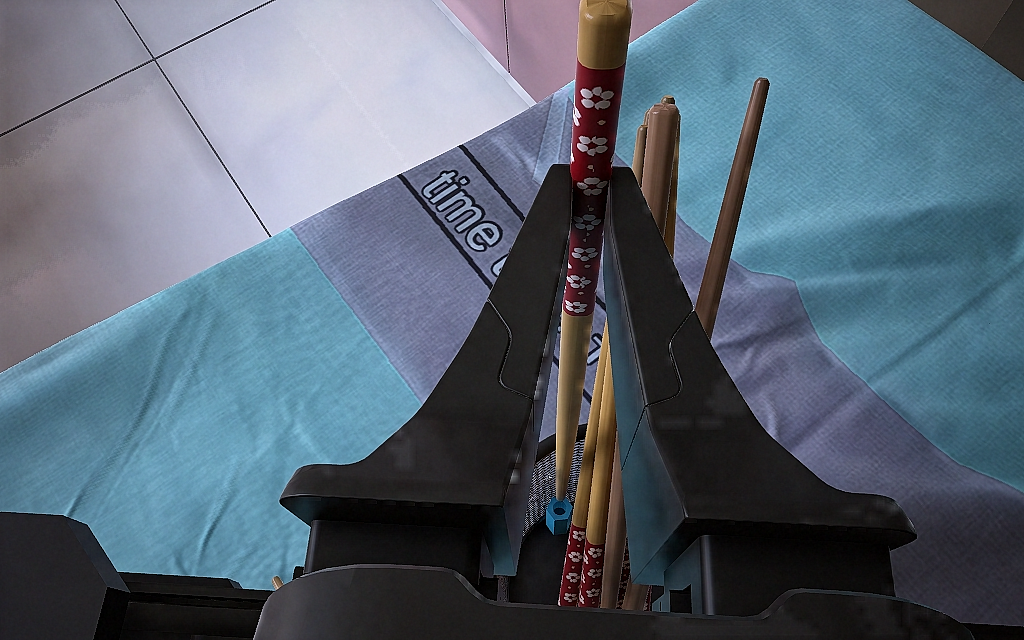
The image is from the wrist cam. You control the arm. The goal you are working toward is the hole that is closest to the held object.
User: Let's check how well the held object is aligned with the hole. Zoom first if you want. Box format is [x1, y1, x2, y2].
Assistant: [500, 450, 600, 550]
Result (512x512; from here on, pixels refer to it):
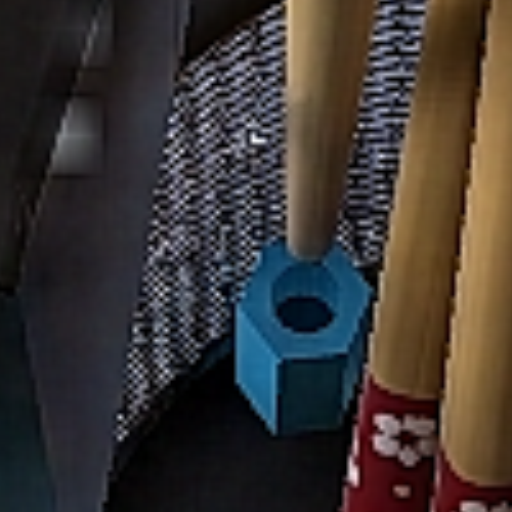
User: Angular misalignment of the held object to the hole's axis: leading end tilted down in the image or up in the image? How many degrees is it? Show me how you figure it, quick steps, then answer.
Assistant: Leading end at [310, 242]
30 mm back along its center line: [321, 119]
If it were straight, that would be at [316, 148]
The difference has a component of 29.2 px up in the image
At about 13.66 px/mm, that's 29.2 / 13.66 = 2.1 mm
Its top leans asin(2.1 / 30) = 4° that way, so its leading end points down in the image
Final answer: 4° down
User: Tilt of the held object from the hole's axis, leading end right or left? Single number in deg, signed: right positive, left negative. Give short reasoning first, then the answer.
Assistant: Leading end at [310, 242]
30 mm back along its center line: [321, 119]
If it were straight, that would be at [316, 148]
The difference has a component of 5.3 px right
At about 13.84 px/mm, that's 5.3 / 13.84 = 0.4 mm
Its top leans asin(0.4 / 30) = 1° that way, so its leading end points left
Final answer: -1
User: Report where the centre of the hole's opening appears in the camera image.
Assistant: [305, 298]
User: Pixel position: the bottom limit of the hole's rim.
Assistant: [306, 334]
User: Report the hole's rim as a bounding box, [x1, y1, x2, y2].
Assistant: [269, 262, 341, 334]
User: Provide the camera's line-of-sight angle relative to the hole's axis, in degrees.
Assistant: 12
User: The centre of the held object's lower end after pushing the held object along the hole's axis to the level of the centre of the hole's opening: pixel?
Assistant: [306, 291]
